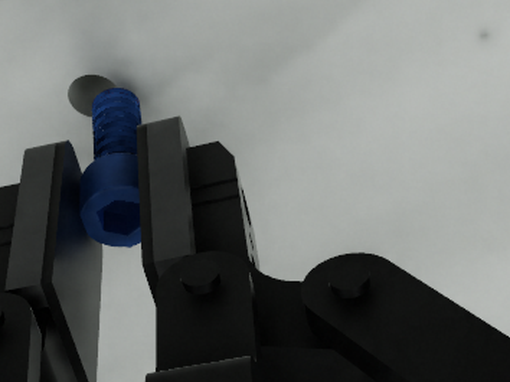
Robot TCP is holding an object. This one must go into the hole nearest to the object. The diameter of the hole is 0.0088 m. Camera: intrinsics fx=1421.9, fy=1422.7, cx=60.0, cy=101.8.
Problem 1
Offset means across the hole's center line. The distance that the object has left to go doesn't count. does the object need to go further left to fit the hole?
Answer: yes
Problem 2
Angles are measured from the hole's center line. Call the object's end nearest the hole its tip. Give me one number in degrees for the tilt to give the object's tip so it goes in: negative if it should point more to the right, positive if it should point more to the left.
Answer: -9.3°
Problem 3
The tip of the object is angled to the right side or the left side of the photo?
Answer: It is angled to the left side.
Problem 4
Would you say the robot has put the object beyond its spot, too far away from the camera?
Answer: No
